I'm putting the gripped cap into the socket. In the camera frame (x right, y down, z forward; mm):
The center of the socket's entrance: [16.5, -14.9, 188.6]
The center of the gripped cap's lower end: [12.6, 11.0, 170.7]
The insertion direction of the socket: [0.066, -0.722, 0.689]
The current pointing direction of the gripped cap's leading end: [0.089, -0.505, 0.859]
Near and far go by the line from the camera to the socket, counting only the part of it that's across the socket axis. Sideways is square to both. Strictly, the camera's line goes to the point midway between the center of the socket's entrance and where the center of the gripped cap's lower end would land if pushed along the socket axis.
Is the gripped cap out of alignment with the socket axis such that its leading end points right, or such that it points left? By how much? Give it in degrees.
1 deg right

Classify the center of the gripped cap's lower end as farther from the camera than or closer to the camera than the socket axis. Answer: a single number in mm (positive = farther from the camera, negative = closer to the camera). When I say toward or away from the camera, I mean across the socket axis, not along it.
4.9

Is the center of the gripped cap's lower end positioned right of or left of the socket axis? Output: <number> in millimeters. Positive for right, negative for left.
-2.0

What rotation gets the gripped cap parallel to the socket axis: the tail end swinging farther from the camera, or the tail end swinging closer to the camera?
farther
